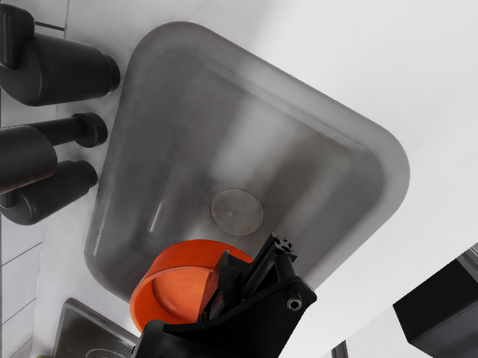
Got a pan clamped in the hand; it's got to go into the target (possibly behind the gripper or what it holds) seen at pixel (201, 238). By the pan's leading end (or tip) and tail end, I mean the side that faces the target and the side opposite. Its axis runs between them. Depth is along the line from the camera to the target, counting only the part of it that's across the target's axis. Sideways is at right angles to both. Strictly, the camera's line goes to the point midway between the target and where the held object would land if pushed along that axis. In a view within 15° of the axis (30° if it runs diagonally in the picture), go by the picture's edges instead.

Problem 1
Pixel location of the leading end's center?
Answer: [205, 286]

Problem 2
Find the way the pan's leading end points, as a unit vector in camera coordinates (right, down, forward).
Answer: [0.02, -0.41, 0.91]

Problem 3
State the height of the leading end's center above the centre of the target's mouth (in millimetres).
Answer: 10.5 mm

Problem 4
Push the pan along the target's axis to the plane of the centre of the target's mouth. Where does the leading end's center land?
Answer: [210, 276]

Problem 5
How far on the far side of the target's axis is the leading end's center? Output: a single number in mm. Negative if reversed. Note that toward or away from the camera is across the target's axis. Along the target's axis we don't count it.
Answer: 30.1

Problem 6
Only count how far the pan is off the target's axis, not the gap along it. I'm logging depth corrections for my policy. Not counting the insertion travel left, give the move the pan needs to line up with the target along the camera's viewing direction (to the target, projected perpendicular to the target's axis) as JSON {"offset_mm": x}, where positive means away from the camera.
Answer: {"offset_mm": -30.1}
